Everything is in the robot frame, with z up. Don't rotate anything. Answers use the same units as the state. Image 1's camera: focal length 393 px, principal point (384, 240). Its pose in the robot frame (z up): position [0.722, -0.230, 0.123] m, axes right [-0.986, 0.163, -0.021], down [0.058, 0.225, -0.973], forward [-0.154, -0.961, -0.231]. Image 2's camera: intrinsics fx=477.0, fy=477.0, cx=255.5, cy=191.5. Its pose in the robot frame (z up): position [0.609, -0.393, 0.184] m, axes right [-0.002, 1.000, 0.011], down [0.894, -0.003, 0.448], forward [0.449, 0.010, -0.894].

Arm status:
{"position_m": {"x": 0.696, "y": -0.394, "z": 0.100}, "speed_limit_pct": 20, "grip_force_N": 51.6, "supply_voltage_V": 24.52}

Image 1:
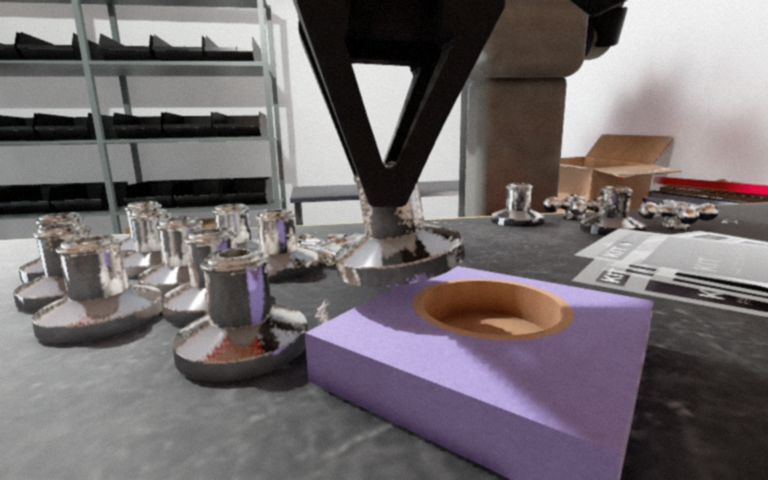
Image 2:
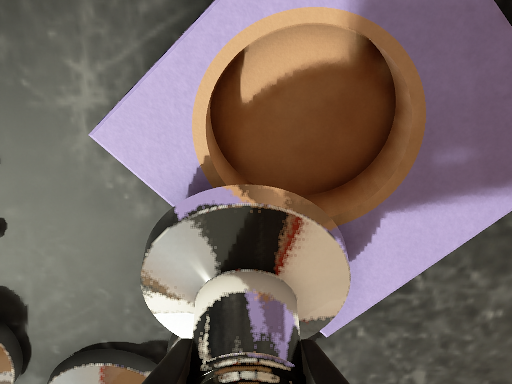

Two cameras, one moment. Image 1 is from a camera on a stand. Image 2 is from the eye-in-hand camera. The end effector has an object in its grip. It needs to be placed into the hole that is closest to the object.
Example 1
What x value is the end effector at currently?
0.696 m
